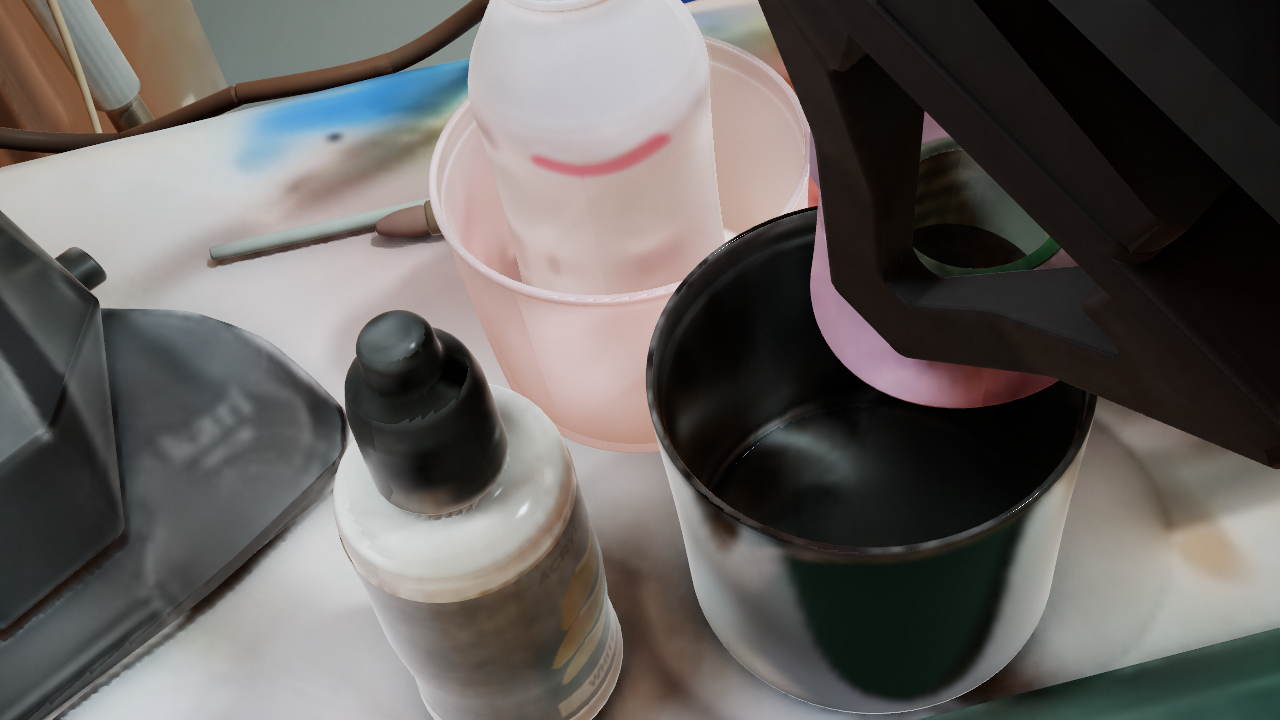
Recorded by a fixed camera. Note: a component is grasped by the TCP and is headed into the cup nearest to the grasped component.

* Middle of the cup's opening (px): (867, 360)
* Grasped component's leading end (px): (956, 289)
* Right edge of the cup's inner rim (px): (1091, 367)
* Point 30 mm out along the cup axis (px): (866, 218)
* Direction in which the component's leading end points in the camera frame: [0.07, 0.57, 0.82]
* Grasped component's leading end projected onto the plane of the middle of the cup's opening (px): (953, 322)
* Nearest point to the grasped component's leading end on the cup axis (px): (867, 327)
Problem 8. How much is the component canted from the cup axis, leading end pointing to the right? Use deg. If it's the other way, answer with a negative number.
-3
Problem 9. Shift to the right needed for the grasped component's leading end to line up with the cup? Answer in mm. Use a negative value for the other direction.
-12
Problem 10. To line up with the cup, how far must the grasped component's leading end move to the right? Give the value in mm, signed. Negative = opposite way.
-12
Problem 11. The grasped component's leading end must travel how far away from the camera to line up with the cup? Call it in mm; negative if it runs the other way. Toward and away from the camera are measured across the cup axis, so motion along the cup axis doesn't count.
-8
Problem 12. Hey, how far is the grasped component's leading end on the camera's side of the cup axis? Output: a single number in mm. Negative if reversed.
-8
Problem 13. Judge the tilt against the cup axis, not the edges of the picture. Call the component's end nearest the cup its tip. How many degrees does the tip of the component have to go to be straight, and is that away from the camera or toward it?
3°, toward the camera
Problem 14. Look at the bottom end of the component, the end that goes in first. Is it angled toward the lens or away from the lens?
away
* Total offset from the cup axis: 14 mm
